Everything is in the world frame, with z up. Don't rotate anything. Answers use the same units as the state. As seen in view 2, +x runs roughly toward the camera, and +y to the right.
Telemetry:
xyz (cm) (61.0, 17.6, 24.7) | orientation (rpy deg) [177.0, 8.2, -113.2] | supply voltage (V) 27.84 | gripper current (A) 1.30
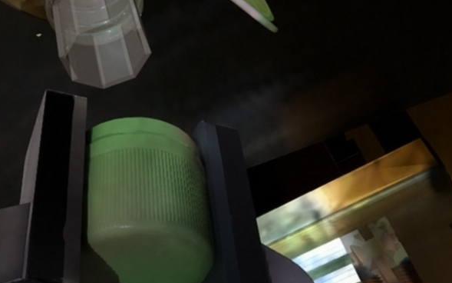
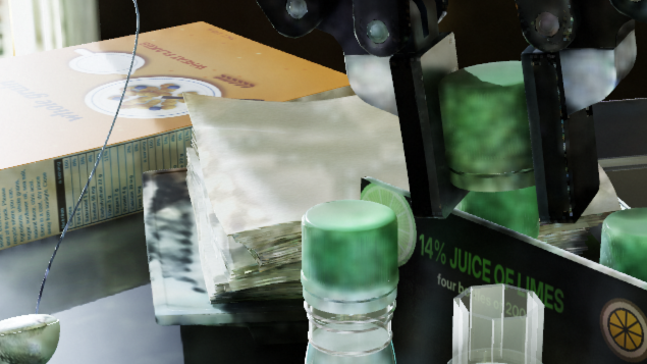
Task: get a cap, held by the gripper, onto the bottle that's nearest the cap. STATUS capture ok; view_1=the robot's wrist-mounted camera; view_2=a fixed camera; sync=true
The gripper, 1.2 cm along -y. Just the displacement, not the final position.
(0.0, -1.2, 0.0)
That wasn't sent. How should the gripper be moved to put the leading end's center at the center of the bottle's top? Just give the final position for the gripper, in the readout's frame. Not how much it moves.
(61.0, 17.5, 21.6)
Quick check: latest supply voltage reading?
27.84 V
